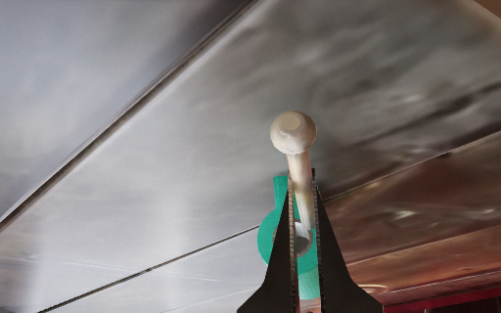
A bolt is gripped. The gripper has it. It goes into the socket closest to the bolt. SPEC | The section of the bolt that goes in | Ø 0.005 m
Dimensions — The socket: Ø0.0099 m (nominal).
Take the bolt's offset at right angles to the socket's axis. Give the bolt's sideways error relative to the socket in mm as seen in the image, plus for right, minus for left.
+6 mm
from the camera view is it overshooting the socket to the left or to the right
to the right
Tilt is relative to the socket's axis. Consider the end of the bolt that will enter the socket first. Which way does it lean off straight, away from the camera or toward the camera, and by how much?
Toward the camera, 3°
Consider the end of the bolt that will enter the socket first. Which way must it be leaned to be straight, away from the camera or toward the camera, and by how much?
Away from the camera, 3°
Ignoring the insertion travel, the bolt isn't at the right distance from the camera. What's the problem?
It's too far from the camera.
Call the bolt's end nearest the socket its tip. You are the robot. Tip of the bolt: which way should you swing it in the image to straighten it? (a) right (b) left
a
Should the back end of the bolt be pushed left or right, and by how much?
Left, 2°
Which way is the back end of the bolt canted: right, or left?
It's canted right.
